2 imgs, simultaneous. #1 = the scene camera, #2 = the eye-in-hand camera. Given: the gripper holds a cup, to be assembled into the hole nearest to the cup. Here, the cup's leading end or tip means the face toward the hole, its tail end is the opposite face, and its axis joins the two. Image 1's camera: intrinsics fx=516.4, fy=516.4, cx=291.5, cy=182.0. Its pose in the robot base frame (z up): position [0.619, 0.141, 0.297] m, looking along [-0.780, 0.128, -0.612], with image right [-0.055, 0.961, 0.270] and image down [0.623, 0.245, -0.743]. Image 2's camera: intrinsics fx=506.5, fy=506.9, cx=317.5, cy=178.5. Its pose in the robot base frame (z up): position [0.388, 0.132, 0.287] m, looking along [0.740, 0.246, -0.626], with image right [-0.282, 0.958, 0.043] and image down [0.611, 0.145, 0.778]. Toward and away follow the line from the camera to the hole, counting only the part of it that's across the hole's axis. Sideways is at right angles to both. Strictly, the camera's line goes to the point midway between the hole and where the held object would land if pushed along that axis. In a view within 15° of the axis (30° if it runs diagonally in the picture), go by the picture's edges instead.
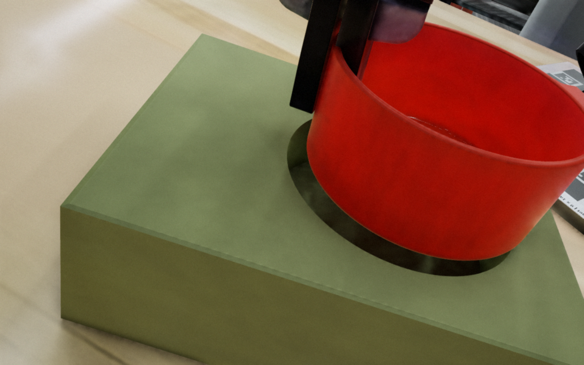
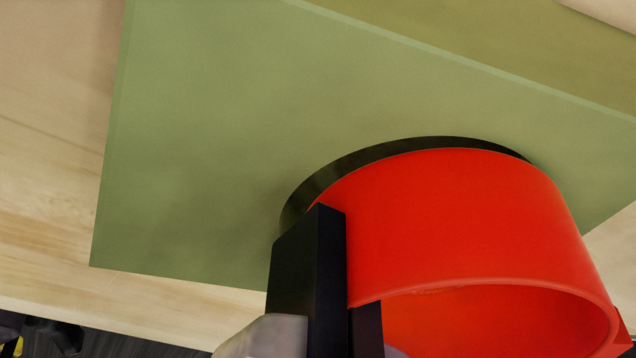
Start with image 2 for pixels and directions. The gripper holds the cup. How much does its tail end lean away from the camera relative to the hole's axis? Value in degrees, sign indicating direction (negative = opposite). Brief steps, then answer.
If it were straight, the cup would be seen about 58° from end-on
It's seen about 57° from end-on
Its tail end leans 58 - 57 = 1° closer to the camera, so its leading end points farther from the camera
So: -1
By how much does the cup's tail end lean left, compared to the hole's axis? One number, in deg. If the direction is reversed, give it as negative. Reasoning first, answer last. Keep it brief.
Leading end at x=425, y=229
30 mm back along its center line: x=445, y=334
If it were straight, that would be at x=447, y=334
The difference has a component of 2.7 px left
At about 4.26 px/mm, that's 2.7 / 4.26 = 0.6 mm
Its tail end leans asin(0.6 / 30) = 1° that way, so its leading end points right
So: 1
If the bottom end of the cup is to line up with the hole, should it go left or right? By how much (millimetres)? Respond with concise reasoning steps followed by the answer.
Leading end at x=425, y=229, hole at x=409, y=226
Gap along the axis ≈ 1.4 mm
Pushed straight in, it lands at x=424, y=225
Its miss has a component of 14.9 px right
Scale that way ≈ 3.64 px/mm
Offset = 14.9 / 3.64 = 4.1 mm
So: left, 4.1 mm
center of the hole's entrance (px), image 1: x=401, y=181
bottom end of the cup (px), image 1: x=414, y=177
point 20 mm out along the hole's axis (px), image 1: x=430, y=128
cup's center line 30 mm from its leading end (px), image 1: x=457, y=94
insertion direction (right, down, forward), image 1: [-0.27, 0.74, 0.61]
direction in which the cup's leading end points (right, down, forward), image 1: [-0.25, 0.75, 0.61]
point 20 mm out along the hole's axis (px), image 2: x=422, y=292
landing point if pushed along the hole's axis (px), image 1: x=412, y=180
